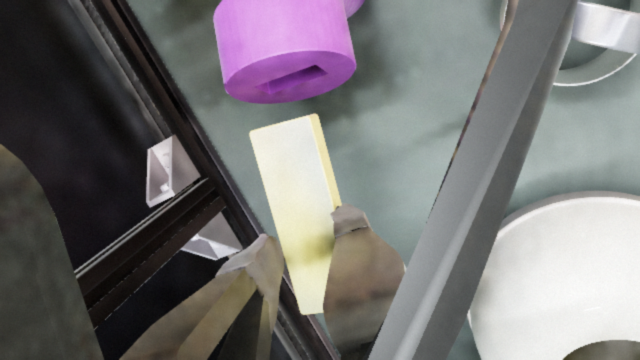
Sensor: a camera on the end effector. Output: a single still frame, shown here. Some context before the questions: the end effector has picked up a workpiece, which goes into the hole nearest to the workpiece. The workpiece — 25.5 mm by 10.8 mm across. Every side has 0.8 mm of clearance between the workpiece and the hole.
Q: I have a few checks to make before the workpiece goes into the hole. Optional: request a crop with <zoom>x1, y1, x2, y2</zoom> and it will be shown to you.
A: <zoom>80, 10, 410, 340</zoom>
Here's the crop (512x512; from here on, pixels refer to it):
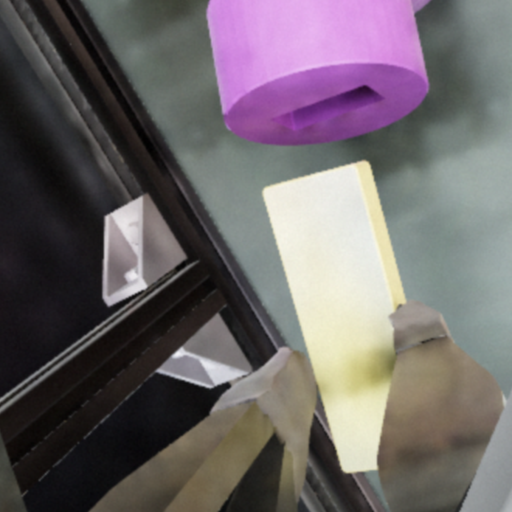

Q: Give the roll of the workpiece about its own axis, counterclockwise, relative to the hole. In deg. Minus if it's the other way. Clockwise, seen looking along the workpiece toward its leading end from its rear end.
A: -3

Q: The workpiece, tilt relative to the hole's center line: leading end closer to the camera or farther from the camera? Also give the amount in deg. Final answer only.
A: closer, 17°

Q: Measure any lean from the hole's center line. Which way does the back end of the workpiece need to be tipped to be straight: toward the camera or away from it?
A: The back end needs to be tipped toward the camera.

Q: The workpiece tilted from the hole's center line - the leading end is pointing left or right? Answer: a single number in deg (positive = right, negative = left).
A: -5

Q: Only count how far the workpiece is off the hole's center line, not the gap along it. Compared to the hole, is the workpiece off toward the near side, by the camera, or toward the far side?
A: Toward the near side, 2.0 mm.

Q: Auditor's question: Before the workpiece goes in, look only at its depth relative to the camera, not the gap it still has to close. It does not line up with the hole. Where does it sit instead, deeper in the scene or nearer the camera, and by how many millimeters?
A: Nearer the camera, 2.0 mm
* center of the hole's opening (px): (327, 109)
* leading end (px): (315, 173)
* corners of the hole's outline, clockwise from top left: (269, 119), (365, 84), (386, 98), (294, 130)
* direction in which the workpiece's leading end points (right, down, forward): [-0.26, -0.96, -0.14]
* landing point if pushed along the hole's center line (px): (303, 110)
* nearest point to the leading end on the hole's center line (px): (339, 171)
